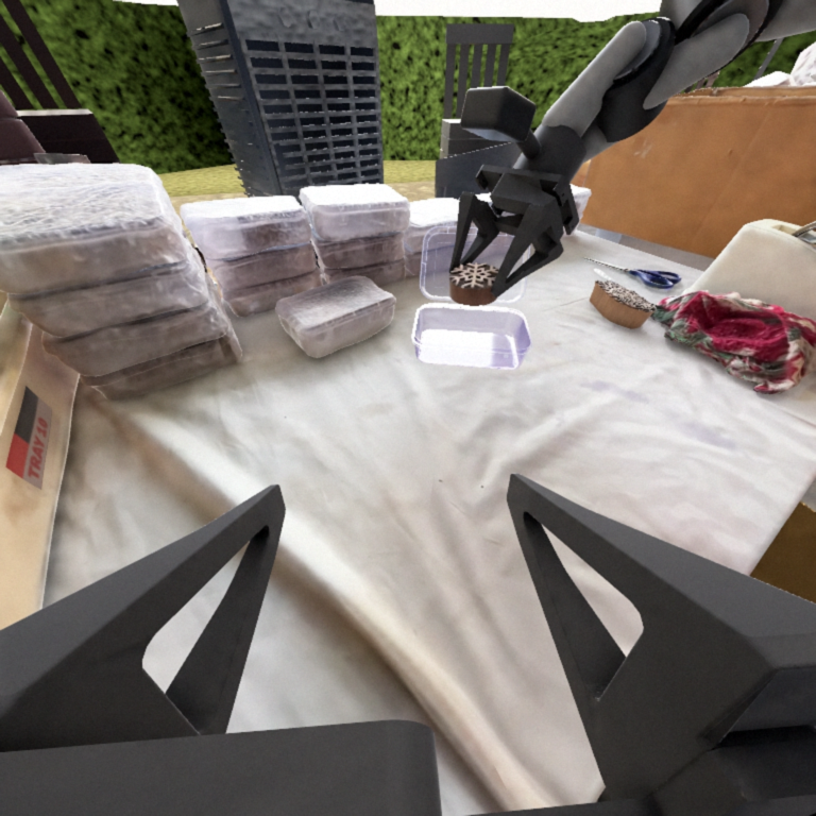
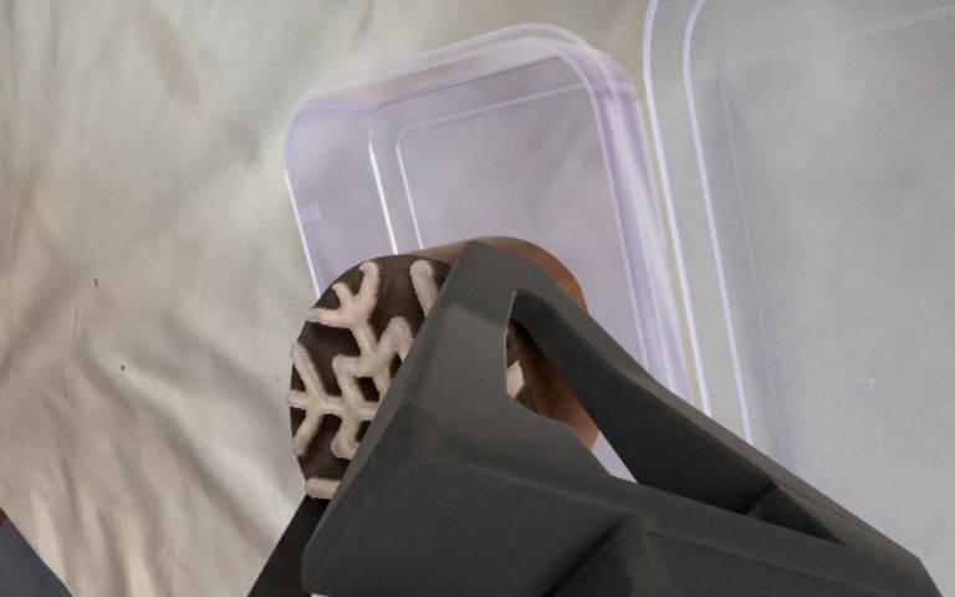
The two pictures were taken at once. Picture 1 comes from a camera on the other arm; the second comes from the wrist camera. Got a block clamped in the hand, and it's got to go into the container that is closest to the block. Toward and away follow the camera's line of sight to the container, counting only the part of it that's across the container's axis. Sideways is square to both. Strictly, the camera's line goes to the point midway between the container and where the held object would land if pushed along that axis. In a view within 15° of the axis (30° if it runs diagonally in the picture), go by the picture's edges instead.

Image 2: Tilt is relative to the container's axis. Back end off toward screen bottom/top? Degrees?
Toward screen top, 8.4°

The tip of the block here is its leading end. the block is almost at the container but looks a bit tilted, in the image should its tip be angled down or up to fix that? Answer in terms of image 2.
its tip should be angled up.

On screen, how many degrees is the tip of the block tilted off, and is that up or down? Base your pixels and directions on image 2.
8.4°, down

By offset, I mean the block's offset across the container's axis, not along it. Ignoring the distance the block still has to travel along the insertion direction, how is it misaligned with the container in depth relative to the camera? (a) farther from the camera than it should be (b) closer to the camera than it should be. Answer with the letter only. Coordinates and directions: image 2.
b

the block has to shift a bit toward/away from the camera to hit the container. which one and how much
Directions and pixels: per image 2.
away, 19.8 mm

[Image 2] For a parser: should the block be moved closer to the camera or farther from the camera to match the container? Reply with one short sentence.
It should be moved farther from the camera.
